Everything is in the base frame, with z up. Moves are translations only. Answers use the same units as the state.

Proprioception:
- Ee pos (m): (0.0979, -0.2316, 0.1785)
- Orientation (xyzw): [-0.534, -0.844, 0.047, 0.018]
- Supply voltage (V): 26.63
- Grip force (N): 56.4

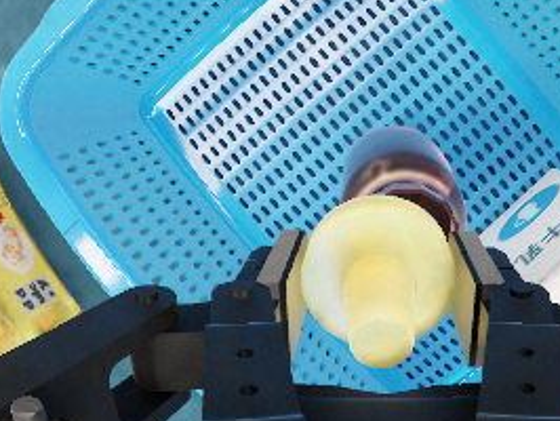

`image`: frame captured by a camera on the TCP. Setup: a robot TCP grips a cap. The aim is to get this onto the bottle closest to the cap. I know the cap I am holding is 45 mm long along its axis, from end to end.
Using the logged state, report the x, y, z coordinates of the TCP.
(0.0979, -0.2316, 0.1785)
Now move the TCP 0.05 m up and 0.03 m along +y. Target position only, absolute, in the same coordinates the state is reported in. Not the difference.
(0.0979, -0.2016, 0.2285)
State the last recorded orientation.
[-0.534, -0.844, 0.047, 0.018]
